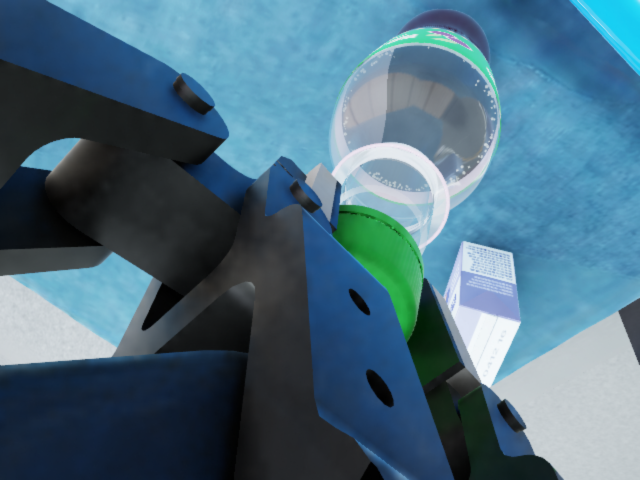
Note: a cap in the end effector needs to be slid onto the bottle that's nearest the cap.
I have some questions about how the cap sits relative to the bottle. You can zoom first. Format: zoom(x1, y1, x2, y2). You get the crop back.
zoom(260, 150, 490, 380)
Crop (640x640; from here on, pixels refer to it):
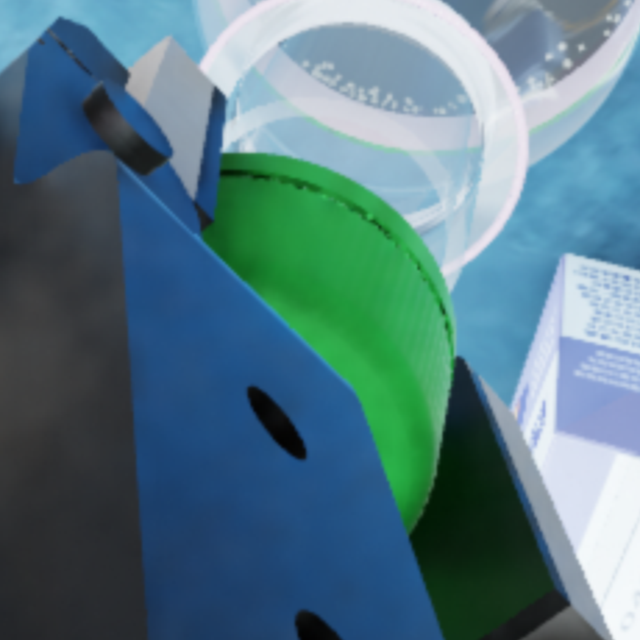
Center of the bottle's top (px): (318, 230)
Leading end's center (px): (260, 326)
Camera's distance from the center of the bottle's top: 11.4 cm
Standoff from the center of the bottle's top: 12 mm
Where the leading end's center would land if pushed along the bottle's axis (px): (291, 250)
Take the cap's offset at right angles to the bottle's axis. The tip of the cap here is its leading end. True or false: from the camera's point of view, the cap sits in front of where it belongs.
False
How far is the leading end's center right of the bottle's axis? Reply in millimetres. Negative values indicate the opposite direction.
-2
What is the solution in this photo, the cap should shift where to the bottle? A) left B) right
B
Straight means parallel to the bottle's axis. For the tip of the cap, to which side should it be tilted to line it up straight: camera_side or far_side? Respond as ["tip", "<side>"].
["tip", "camera_side"]
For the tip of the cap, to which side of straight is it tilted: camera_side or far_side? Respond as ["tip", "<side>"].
["tip", "far_side"]
